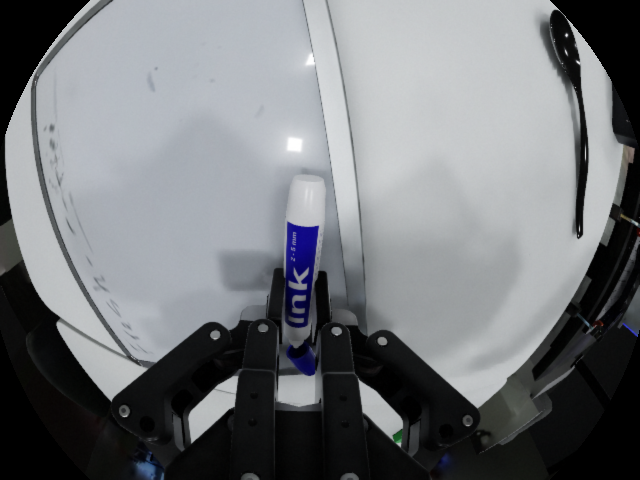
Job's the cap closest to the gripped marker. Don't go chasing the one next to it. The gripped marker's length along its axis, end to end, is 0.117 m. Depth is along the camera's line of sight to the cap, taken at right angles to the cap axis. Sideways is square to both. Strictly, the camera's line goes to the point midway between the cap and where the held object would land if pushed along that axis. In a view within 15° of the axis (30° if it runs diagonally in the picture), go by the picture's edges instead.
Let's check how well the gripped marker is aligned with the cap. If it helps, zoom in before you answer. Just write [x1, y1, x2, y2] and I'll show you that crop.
[230, 300, 330, 400]
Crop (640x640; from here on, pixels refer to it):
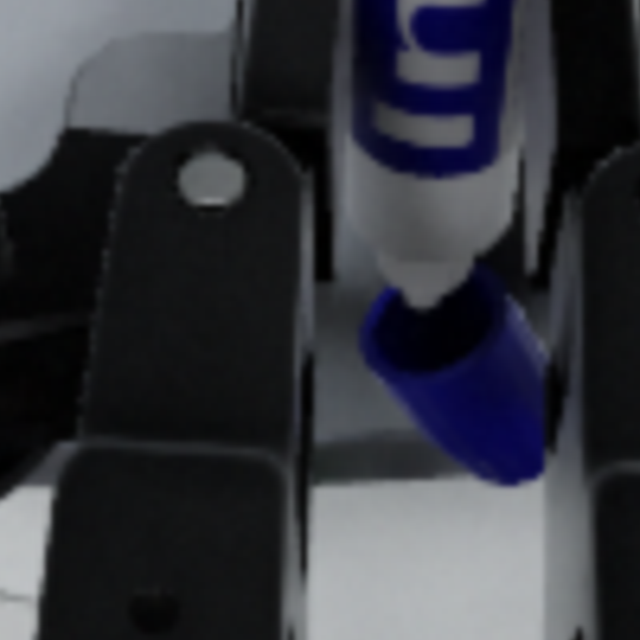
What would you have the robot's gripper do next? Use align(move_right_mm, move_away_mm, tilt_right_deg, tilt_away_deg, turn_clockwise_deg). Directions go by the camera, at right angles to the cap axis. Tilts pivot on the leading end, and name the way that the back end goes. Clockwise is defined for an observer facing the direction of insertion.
align(-0.7, -0.2, -20, 17, 0)
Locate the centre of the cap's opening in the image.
(433, 321)
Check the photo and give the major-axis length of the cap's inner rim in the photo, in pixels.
130
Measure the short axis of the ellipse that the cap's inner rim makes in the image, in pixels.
93
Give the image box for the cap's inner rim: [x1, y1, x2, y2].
[374, 270, 495, 374]
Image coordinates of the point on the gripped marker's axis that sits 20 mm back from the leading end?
(429, 187)
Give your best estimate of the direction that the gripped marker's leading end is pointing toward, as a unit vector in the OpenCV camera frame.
[-0.11, 0.87, 0.48]
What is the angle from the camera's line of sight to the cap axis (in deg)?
44
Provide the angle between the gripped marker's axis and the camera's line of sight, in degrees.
34
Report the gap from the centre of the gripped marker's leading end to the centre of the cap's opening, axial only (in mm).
4
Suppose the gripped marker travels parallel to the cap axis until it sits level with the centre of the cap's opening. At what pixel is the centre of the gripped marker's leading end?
(437, 317)
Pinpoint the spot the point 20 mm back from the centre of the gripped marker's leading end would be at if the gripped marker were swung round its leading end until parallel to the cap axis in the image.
(346, 181)
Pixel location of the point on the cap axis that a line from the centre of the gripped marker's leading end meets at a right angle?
(418, 299)
